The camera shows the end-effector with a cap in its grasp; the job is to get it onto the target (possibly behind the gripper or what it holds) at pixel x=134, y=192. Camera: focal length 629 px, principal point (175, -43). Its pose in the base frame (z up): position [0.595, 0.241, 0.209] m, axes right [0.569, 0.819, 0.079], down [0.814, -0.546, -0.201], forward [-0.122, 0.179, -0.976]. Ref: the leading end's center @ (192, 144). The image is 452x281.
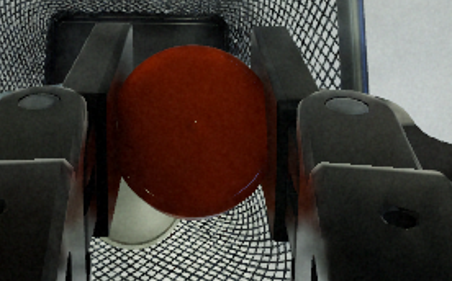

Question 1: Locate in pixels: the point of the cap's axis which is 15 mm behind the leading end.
(192, 133)

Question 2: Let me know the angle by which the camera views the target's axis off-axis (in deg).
8.9

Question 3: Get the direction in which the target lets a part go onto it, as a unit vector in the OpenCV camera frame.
[-0.08, 0.20, 0.98]

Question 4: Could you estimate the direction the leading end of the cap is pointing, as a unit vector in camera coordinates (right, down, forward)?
[0.02, 0.39, 0.92]

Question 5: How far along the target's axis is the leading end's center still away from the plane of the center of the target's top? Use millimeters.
Hard to tell from nearly end-on: probably 13 to 29 mm. A look from the side would help.

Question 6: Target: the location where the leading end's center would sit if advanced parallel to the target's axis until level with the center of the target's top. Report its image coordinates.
(182, 135)

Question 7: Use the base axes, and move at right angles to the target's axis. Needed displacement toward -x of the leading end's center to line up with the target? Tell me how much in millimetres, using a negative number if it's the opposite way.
-4

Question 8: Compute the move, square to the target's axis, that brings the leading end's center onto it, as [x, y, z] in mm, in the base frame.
[3.8, -15.5, 0.0]

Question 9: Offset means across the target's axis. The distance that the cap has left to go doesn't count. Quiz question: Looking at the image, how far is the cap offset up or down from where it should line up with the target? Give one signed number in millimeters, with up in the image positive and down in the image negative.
+12 mm

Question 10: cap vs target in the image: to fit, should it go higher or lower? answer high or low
low

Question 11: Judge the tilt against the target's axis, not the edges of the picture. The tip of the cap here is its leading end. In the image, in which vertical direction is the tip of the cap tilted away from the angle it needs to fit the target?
Down

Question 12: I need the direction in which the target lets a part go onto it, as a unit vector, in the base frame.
[0.00, 0.00, -1.00]

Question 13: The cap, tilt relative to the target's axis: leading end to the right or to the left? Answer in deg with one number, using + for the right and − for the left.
5.5

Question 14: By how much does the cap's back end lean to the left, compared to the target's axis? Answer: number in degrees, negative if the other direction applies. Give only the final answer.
5.5

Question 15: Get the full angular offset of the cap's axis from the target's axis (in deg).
12.8
